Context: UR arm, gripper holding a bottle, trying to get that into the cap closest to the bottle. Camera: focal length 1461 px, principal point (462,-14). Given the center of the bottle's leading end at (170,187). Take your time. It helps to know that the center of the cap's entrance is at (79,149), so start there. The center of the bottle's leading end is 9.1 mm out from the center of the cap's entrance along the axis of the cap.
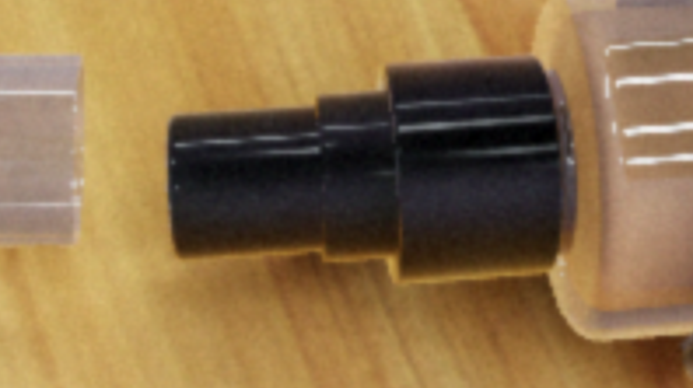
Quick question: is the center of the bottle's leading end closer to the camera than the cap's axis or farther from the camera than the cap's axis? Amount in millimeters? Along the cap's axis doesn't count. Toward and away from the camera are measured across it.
Unclear from this view: somewhere between 15.0 mm closer and 12.0 mm farther. I'd look again from closer, or from another side.
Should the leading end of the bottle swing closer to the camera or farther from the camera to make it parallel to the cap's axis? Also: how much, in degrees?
3° closer
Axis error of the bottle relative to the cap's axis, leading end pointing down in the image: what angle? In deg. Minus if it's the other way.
4
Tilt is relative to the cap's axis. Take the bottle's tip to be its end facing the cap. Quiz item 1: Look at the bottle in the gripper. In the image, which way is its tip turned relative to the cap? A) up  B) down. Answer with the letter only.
B
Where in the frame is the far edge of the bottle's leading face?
(174,186)
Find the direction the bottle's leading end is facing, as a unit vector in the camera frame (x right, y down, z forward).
[-0.99, 0.05, -0.15]
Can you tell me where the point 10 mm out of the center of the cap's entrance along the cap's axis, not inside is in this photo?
(179,149)
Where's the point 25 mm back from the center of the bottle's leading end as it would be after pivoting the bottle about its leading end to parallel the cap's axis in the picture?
(418,185)
